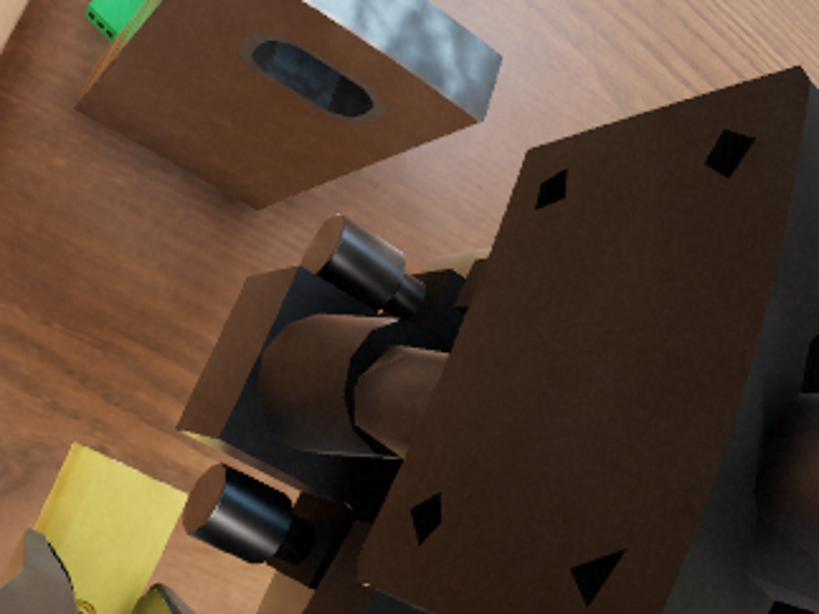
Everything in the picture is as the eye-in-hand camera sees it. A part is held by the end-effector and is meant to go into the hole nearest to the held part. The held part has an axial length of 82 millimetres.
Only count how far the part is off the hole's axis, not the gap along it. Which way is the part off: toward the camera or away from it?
Away from the camera, 8 mm.
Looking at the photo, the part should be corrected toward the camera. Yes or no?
Yes
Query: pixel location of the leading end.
(131, 468)
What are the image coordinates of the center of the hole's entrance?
(313, 80)
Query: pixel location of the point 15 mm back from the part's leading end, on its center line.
(98, 540)
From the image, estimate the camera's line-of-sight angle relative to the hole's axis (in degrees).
60.6
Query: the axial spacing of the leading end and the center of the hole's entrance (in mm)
86
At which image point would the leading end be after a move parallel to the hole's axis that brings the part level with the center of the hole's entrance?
(295, 91)
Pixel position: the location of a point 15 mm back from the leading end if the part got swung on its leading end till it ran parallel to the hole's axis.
(98, 540)
